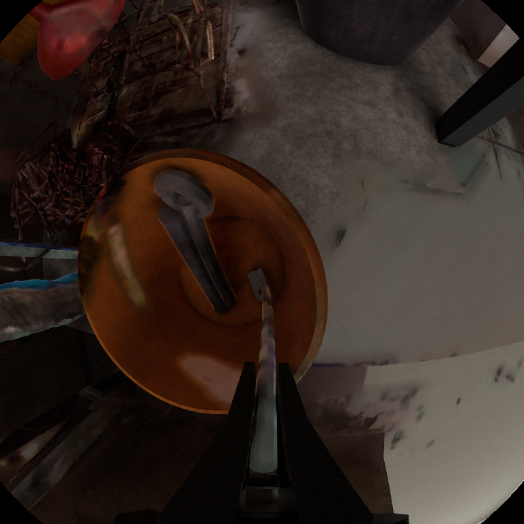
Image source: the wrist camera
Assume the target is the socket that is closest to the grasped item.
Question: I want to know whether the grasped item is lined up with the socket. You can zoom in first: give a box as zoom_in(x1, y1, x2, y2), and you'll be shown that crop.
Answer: zoom_in(200, 230, 300, 330)
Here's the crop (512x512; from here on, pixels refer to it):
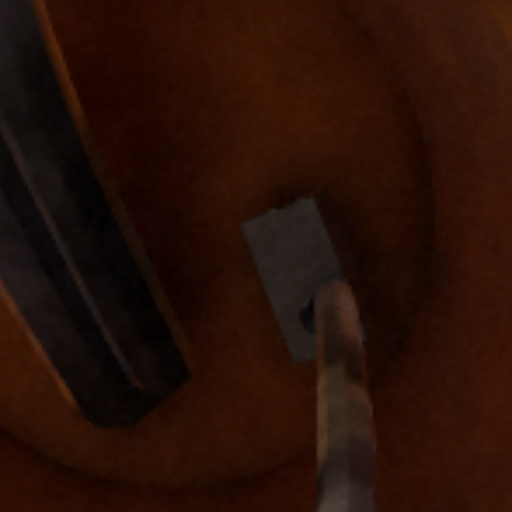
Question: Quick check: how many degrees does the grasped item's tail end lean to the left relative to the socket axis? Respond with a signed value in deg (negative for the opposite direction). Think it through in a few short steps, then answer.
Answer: Leading end at (335, 299)
50 mm back along its center line: (334, 366)
If it were straight, that would be at (306, 337)
The difference has a component of 27.8 px to the right
At about 4.73 px/mm, that's 27.8 / 4.73 = 5.9 mm
Its tail end leans asin(5.9 / 50) = 7° that way, so its leading end points to the left
Answer: -7
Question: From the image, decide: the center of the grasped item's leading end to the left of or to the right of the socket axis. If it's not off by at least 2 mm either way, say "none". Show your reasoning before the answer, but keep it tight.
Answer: Leading end at (335, 299), socket at (321, 316)
Gap along the axis ≈ 3.8 mm
Pushed straight in, it lands at (337, 296)
Its miss has a component of 15.9 px to the right
Scale that way ≈ 3.91 px/mm
Offset = 15.9 / 3.91 = 4.1 mm
Answer: right
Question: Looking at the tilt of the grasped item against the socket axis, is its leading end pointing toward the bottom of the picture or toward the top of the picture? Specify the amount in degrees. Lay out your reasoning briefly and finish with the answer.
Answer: Leading end at (335, 299)
50 mm back along its center line: (334, 366)
If it were straight, that would be at (306, 337)
The difference has a component of 29.3 px toward the bottom of the picture
At about 4.65 px/mm, that's 29.3 / 4.65 = 6.3 mm
Its tail end leans asin(6.3 / 50) = 7° that way, so its leading end points toward the top of the picture
Answer: up, 7 degrees
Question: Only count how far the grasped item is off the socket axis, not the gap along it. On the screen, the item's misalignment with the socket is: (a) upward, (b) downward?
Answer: (a) upward
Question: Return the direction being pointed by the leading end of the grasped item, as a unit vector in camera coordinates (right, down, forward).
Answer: [0.02, -0.17, 0.98]
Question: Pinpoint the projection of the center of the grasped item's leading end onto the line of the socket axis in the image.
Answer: (319, 318)
